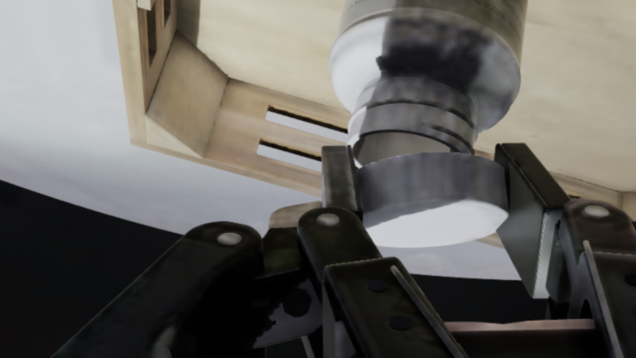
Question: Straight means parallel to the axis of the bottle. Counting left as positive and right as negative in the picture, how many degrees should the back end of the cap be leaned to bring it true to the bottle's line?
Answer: 13°

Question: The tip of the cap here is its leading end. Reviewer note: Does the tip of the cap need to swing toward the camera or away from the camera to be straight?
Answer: The tip needs to swing 4° away from the camera.

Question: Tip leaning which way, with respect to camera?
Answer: Toward the camera.

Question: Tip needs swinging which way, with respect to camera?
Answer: Away from the camera.

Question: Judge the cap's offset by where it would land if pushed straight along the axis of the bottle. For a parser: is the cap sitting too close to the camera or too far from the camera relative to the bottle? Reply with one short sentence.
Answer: It is too close to the camera.

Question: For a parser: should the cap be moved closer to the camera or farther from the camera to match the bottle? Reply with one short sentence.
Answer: It should be moved farther from the camera.

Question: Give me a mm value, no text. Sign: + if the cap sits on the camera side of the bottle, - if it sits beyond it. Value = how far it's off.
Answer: 17.6

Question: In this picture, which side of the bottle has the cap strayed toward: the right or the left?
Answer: It has strayed toward the right.

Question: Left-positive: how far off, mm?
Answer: -5.0 mm

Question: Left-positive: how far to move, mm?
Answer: 5.0 mm
